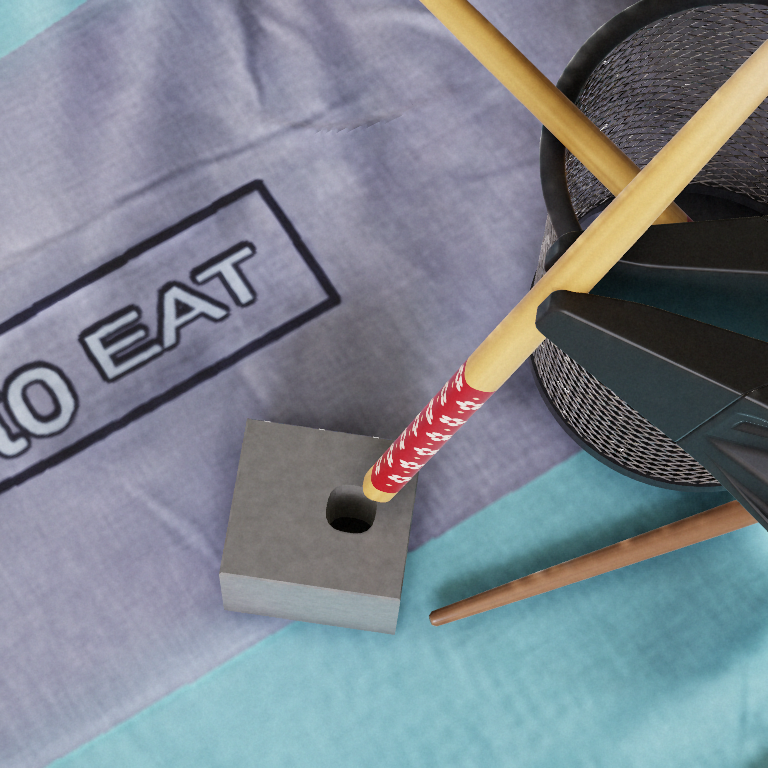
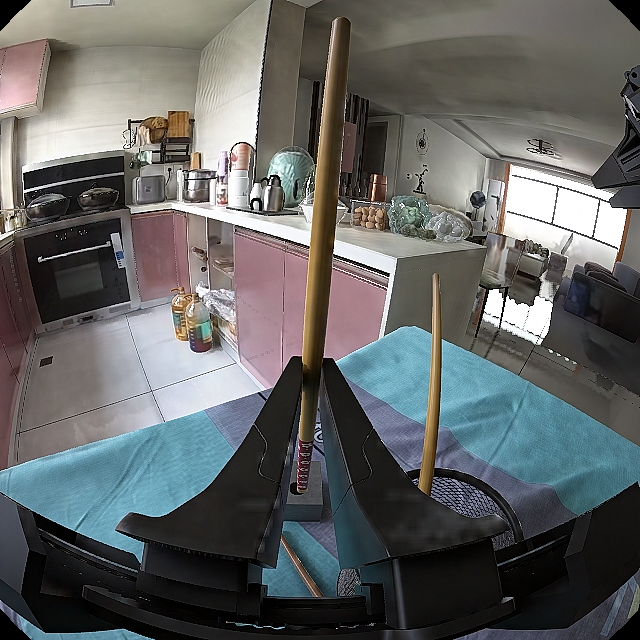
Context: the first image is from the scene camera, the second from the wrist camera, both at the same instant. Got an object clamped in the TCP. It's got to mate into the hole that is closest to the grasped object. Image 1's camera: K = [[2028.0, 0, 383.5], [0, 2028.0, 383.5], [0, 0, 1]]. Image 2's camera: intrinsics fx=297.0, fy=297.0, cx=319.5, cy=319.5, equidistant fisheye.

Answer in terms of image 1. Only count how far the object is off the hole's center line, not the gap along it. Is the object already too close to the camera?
No
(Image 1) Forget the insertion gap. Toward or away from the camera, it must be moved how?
Toward the camera
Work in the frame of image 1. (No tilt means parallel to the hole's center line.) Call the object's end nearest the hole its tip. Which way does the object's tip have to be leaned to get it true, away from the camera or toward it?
Toward
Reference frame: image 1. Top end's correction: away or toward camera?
away
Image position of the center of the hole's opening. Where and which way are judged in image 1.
(351, 508)
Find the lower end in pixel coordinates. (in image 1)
(378, 486)
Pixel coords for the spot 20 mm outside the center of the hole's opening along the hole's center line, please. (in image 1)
(353, 481)
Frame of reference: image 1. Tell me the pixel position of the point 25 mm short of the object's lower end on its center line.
(405, 457)
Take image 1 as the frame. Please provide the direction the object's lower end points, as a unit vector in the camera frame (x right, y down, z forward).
[-0.24, 0.31, 0.92]
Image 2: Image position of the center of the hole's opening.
(297, 488)
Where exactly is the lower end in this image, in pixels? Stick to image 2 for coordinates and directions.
(302, 488)
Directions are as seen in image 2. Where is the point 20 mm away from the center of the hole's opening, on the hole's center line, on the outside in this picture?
(298, 474)
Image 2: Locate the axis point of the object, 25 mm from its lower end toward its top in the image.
(303, 477)
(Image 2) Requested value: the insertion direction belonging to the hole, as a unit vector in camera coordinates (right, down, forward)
[-0.08, 0.89, 0.45]
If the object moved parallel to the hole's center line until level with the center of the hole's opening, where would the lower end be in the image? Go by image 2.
(301, 494)
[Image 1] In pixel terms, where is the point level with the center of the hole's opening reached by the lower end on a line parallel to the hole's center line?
(376, 498)
